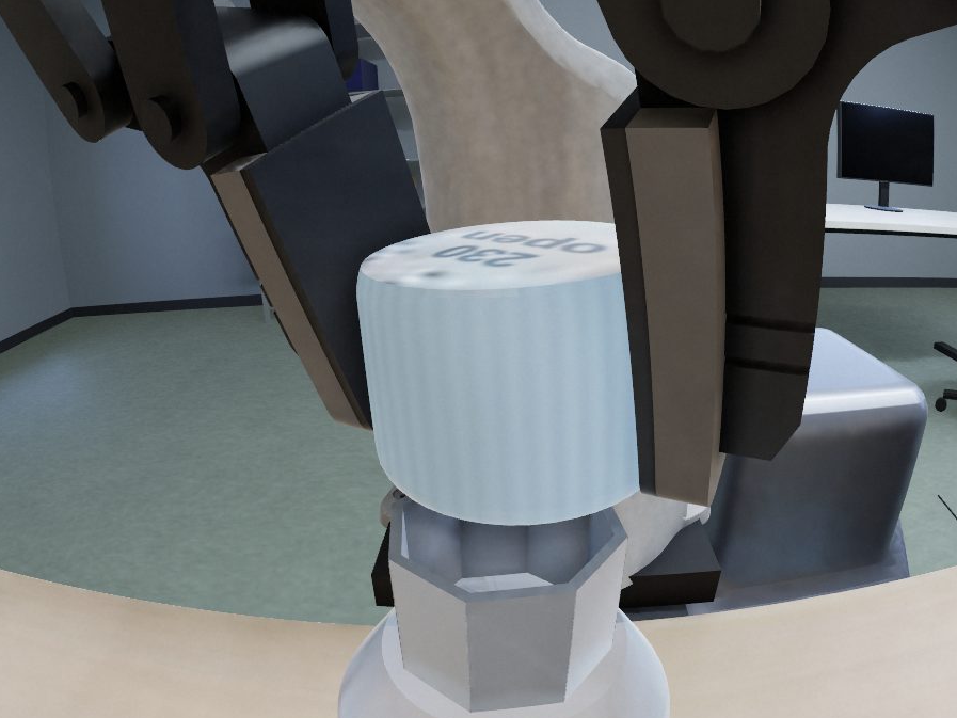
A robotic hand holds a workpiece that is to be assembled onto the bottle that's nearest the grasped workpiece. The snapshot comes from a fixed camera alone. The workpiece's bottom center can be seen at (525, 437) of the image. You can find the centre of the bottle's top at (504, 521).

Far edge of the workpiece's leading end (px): (522, 377)
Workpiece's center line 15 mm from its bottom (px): (517, 313)
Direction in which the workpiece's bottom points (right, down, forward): [0.11, 0.93, 0.34]
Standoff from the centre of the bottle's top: 8.9 mm
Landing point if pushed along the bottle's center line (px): (524, 501)
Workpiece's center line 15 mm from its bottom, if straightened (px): (523, 311)
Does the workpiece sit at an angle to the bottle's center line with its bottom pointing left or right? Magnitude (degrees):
2.6° right
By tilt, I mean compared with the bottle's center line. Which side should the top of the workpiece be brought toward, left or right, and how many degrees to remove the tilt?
Right, 2.6°
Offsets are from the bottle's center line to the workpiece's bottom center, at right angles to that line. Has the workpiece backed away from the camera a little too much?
Yes
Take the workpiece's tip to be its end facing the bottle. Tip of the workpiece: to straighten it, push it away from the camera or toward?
Toward
